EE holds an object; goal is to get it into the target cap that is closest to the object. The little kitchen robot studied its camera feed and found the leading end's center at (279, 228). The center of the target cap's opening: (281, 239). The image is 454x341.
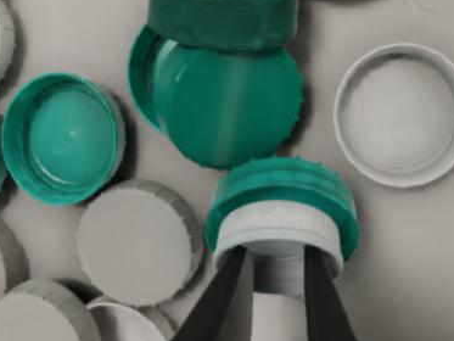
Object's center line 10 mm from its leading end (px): (277, 269)
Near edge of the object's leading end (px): (280, 196)
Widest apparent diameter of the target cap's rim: 147 px
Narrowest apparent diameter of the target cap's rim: 91 px
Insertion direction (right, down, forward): [0.07, -0.77, 0.64]
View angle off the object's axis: 60°
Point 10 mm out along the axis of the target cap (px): (279, 271)
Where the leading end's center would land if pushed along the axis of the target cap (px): (280, 193)
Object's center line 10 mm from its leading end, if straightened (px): (277, 265)
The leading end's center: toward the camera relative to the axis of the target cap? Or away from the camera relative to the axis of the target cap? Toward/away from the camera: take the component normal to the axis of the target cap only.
Toward
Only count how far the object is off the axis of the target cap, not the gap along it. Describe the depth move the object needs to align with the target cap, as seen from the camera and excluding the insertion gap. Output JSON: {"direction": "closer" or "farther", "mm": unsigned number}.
{"direction": "farther", "mm": 18}
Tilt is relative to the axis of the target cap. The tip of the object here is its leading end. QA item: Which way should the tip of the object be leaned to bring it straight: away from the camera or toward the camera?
The tip should be leaned 9° away from the camera.
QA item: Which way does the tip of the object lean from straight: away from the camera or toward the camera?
The tip leans 9° toward the camera.
